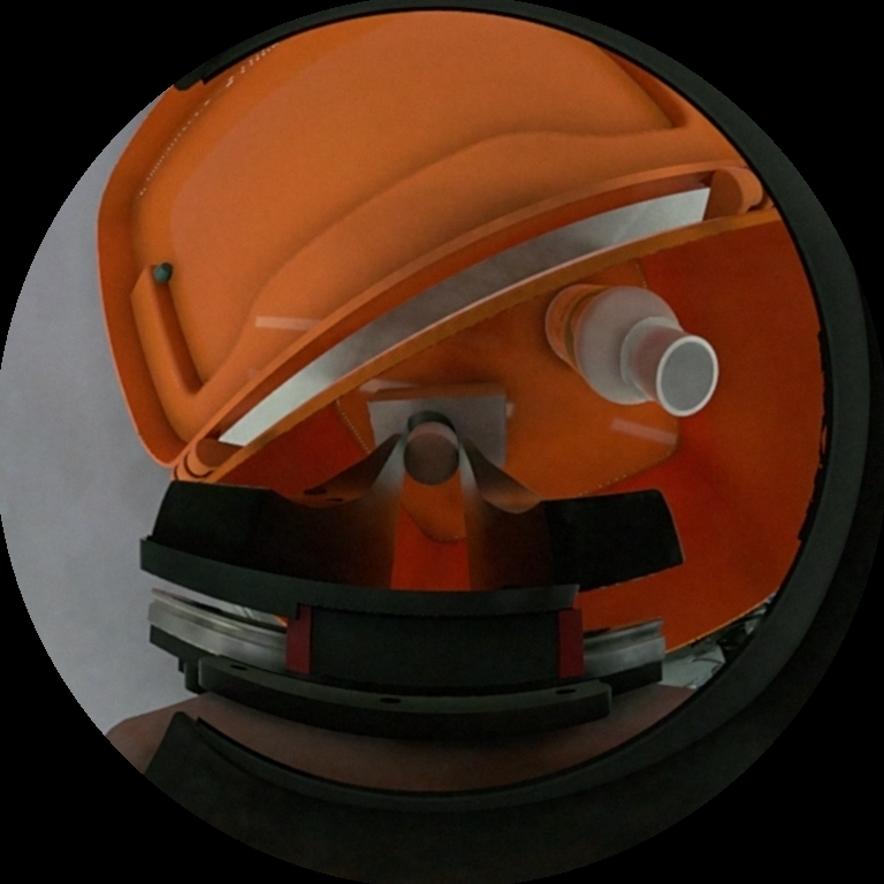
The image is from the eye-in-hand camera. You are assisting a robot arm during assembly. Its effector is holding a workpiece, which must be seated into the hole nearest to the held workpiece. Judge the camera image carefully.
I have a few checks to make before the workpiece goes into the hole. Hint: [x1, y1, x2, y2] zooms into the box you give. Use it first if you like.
[380, 370, 500, 490]
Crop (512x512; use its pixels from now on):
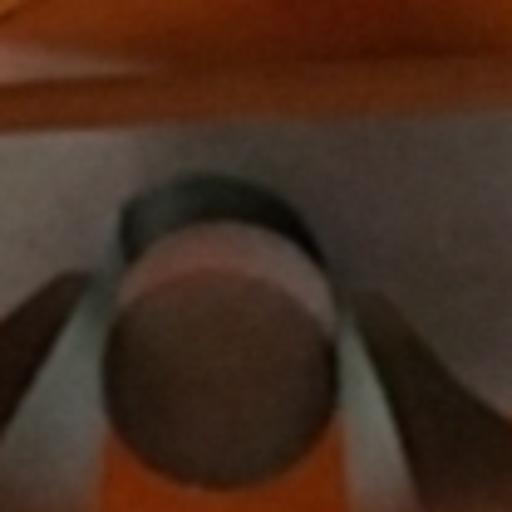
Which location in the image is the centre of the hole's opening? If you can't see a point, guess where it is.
[210, 277]
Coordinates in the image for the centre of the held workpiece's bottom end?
[224, 331]
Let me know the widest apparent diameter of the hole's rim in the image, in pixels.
229 px
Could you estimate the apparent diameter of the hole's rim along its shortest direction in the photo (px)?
199 px
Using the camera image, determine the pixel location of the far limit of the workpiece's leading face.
[195, 429]
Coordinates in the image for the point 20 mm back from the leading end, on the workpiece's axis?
[218, 386]
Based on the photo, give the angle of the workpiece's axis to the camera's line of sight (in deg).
18°
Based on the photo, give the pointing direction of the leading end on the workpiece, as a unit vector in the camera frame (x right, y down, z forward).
[0.01, -0.29, 0.96]
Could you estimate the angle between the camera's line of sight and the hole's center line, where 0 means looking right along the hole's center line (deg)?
29°
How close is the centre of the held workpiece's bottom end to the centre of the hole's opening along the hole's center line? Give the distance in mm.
5.1 mm
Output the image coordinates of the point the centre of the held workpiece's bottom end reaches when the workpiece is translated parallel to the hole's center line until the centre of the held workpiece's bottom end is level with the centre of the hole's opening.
[230, 312]
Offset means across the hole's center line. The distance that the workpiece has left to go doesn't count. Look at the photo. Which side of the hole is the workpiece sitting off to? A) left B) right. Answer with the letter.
B
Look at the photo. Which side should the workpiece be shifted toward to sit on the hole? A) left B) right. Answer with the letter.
A
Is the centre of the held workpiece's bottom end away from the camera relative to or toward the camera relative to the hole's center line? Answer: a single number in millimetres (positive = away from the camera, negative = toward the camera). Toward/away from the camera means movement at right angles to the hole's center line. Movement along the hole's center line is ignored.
4.1
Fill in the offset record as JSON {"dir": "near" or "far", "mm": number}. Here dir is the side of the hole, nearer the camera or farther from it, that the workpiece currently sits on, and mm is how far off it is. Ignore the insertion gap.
{"dir": "far", "mm": 4.1}
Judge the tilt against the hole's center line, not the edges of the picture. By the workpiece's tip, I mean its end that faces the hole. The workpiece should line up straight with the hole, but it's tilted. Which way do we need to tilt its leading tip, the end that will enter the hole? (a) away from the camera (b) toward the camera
b
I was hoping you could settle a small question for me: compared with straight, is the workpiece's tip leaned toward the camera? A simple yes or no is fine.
No
